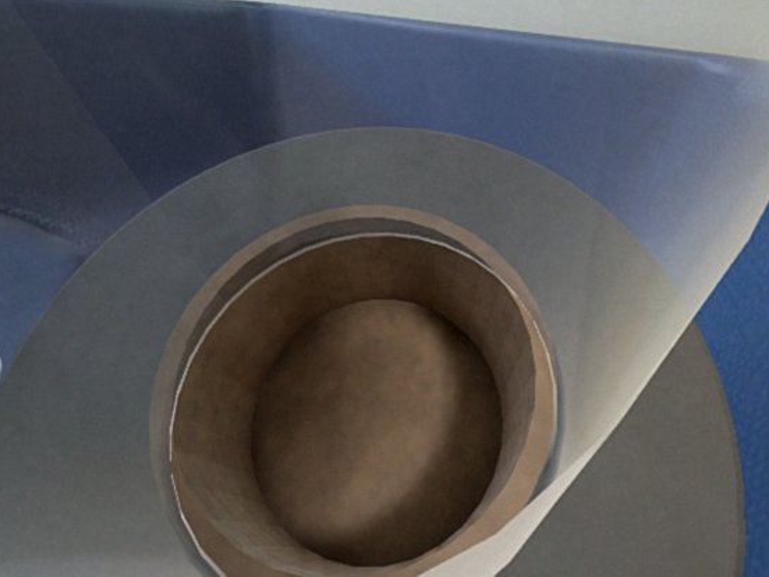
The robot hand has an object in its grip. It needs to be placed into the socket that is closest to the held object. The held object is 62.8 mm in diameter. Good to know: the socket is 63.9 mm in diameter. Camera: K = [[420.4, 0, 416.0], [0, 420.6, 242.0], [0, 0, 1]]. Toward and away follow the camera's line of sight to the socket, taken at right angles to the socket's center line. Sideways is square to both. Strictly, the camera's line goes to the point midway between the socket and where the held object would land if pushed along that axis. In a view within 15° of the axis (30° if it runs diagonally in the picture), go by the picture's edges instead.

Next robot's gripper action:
Tilt the object's rear end 5° to the near side, pivoting on its leading end. Shift the object 6.1 mm to the far side. Then slide it straight in.

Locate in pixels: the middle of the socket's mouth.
(356, 354)

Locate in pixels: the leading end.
(364, 376)

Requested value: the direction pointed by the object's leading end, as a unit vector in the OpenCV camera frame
[0.05, 0.64, 0.76]

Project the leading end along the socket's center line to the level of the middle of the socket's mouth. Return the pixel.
(368, 385)
